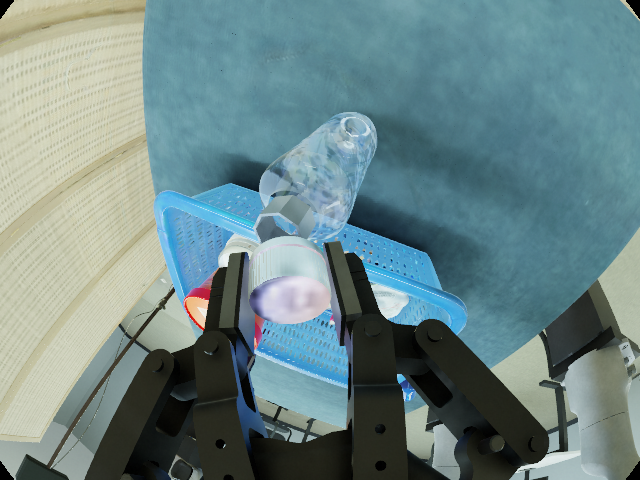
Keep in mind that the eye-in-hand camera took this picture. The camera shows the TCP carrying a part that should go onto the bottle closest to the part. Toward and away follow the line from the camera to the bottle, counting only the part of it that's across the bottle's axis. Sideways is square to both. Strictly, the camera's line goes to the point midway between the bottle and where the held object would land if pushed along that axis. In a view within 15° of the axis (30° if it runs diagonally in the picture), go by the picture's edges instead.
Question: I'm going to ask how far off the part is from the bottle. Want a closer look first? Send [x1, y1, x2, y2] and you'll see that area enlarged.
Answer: [240, 210, 390, 360]
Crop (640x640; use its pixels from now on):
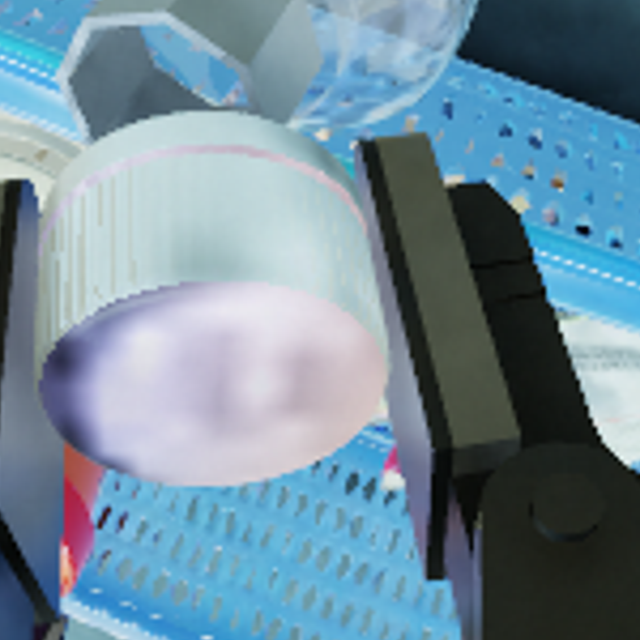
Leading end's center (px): (202, 235)
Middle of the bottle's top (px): (161, 110)
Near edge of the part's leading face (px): (270, 117)
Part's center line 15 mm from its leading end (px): (210, 354)
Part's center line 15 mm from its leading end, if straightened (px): (139, 344)
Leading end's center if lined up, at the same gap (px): (96, 202)
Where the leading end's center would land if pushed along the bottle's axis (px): (259, 138)

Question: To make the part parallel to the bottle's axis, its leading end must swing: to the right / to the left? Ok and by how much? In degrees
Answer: 23 deg right

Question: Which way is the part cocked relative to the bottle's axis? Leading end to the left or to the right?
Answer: Left
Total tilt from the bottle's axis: 25 deg
